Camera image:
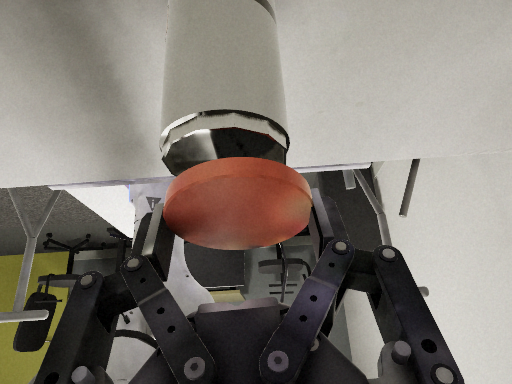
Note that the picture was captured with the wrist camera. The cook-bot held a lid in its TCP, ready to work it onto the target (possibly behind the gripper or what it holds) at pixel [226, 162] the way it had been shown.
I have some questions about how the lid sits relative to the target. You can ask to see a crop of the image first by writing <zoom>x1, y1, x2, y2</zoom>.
<zoom>90, 0, 400, 310</zoom>
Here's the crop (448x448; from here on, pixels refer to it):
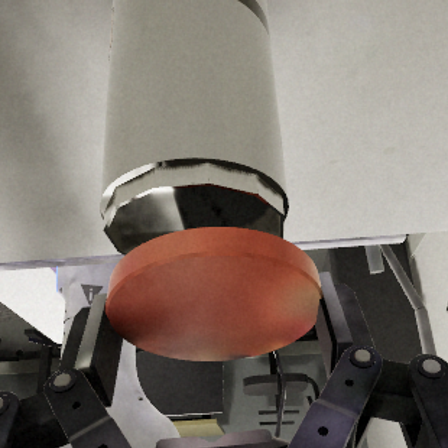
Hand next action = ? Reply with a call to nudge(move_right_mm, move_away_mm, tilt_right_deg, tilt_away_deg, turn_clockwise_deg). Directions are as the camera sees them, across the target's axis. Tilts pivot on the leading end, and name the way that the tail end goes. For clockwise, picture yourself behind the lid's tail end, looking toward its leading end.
nudge(-6.4, 0.3, 0, 10, 0)
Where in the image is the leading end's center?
(215,292)
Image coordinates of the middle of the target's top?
(196,234)
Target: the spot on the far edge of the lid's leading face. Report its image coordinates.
(215,339)
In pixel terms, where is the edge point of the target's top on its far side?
(198,270)
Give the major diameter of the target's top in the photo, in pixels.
180
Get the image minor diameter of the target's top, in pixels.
86
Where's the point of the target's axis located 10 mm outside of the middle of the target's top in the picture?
(197,257)
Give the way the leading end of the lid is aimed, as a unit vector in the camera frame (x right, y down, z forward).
[-0.06, -0.83, 0.55]
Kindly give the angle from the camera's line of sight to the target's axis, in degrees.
62
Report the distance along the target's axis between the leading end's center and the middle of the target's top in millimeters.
24 mm
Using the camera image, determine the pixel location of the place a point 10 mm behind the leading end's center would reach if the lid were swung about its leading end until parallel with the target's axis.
(216,318)
